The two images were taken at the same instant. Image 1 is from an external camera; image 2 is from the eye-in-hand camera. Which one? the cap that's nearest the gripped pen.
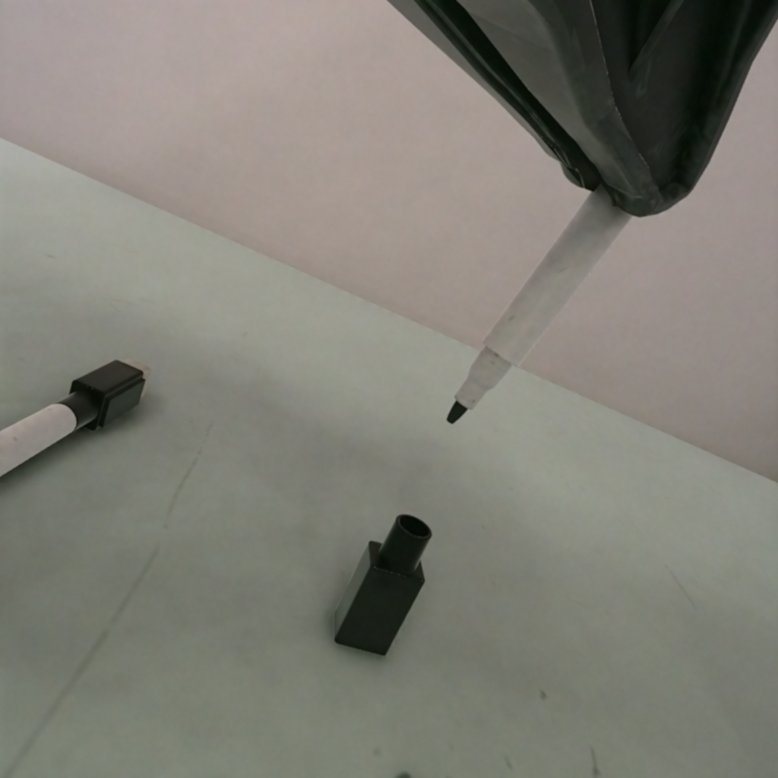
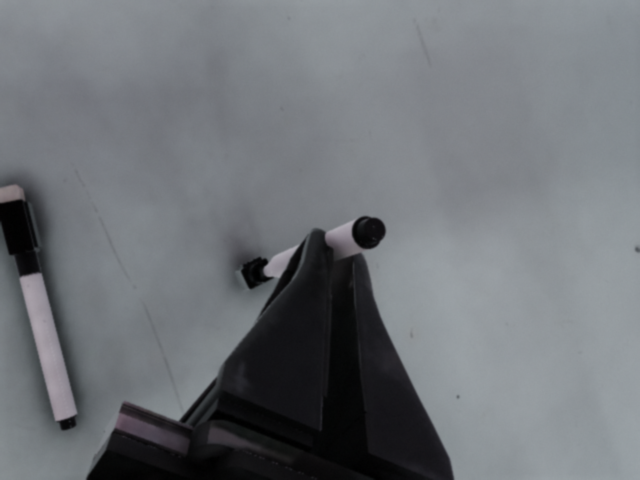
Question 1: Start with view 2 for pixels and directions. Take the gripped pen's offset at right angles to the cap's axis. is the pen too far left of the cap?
yes

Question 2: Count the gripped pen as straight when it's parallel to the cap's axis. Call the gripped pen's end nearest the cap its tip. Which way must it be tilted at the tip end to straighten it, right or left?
right

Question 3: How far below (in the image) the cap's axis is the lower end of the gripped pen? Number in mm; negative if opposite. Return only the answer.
1.6

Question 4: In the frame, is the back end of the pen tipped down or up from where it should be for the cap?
up

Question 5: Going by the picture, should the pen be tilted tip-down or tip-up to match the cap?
tip-up

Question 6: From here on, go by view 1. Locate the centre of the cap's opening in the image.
(414, 526)

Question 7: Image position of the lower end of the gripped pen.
(449, 422)

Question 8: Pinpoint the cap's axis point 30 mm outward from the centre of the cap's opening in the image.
(471, 413)

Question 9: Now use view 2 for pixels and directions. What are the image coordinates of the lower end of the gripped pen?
(264, 272)

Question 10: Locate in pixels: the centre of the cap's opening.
(261, 272)

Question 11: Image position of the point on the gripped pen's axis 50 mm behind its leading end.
(315, 252)

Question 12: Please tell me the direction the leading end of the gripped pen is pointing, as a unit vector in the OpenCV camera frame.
[-0.42, 0.18, 0.89]

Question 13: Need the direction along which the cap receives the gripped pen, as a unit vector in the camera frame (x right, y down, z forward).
[-0.27, 0.11, 0.96]

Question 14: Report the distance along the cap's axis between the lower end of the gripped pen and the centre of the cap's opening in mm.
26.5 mm

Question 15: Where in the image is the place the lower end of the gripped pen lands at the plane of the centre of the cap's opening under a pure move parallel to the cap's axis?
(254, 275)

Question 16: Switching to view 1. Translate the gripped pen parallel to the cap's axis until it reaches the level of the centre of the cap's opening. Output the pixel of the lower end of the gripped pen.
(399, 521)
